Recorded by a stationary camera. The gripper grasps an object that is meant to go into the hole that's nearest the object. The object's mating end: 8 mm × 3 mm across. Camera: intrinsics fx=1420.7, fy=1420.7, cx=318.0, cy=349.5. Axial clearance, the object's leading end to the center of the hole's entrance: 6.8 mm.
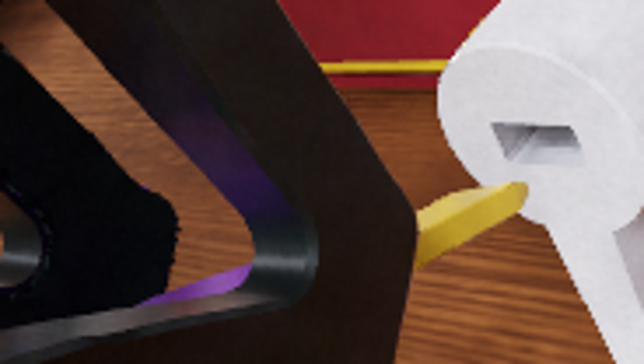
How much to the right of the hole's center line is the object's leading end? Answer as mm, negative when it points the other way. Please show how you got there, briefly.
Leading end at [504, 191], hole at [538, 144]
Gap along the axis ≈ 6.8 mm
Pushed straight in, it lands at [539, 147]
Its miss has a component of 2.2 px to the right
Scale that way ≈ 9.97 px/mm
Offset = 2.2 / 9.97 = 0.2 mm
Final answer: 0.2
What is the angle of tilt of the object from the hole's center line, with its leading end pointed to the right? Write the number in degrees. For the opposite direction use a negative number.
15
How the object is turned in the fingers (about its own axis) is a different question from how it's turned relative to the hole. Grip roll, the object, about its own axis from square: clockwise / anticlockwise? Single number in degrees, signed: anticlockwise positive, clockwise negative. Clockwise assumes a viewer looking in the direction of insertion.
10
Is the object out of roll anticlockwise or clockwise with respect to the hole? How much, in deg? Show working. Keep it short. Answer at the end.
Across its leading end, its midline runs from [501, 181] to [507, 202]
Matched to the hole, that would run from [502, 181] to [505, 202]
So it's rolled about 12° anticlockwise
Final answer: anticlockwise, 12 deg
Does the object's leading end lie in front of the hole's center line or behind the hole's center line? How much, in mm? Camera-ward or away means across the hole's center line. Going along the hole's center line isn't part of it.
behind, 0.3 mm
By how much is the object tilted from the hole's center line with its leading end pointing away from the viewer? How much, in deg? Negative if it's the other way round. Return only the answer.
17
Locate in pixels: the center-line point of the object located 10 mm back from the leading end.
[441, 226]
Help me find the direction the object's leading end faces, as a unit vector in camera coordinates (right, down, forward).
[0.67, -0.39, 0.63]
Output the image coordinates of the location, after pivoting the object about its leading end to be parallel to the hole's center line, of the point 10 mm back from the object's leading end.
[450, 260]
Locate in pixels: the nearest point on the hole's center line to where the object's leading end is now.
[503, 189]
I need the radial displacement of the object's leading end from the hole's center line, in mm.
0.4 mm
